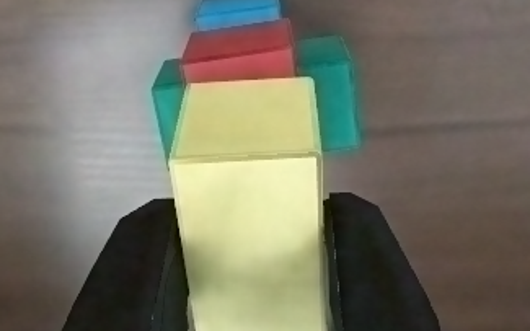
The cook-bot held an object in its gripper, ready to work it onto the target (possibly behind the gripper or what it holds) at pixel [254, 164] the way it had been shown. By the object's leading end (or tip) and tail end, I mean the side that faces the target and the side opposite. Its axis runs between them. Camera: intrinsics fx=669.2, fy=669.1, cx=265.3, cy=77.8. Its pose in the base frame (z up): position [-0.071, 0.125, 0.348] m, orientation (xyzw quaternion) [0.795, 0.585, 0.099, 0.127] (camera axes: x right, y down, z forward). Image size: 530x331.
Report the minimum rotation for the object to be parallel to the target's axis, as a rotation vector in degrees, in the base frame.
[-4, -11, 0]
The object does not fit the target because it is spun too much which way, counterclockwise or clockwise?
clockwise
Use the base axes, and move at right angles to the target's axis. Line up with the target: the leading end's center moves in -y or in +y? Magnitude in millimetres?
-y, 0.6 mm
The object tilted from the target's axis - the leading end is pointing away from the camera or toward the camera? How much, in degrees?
toward, 11°
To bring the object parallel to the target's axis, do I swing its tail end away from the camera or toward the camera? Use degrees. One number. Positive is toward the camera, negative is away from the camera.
+11
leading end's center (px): (257, 188)
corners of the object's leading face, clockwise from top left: (184, 82), (313, 75), (318, 277), (211, 282)
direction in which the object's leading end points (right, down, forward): [-0.01, -0.50, 0.87]
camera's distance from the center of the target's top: 17.6 cm
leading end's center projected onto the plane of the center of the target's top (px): (257, 164)
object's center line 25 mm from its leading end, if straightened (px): (257, 246)
